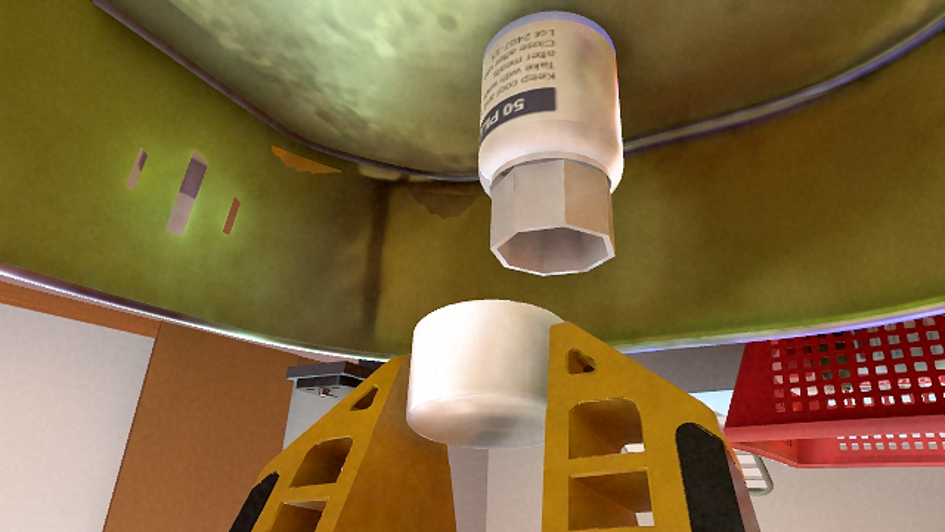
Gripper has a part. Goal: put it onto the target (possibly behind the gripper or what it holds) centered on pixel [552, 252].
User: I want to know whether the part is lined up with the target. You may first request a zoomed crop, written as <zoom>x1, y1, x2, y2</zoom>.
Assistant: <zoom>290, 120, 680, 510</zoom>
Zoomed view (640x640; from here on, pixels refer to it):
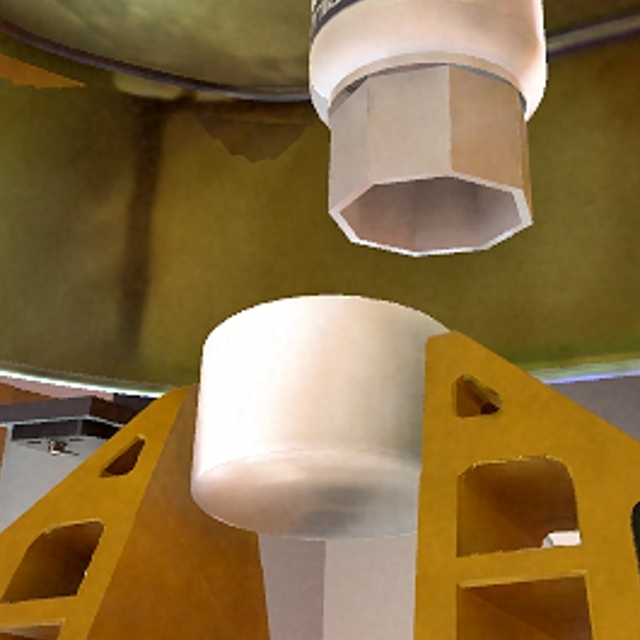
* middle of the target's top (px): x=430, y=217
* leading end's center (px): x=331, y=358
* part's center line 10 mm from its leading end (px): x=331, y=428
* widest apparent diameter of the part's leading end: 259 px
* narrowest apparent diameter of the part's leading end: 116 px
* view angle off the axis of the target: 65 degrees
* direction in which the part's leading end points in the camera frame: [0.02, -0.83, 0.55]
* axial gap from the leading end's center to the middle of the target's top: 21.2 mm
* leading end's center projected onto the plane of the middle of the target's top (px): x=336, y=214
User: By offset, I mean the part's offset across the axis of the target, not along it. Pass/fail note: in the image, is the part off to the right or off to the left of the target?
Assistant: Off to the left
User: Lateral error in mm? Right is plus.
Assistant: -13.6 mm
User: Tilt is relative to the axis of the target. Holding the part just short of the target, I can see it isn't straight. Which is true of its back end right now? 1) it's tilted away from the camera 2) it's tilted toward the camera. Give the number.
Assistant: 2
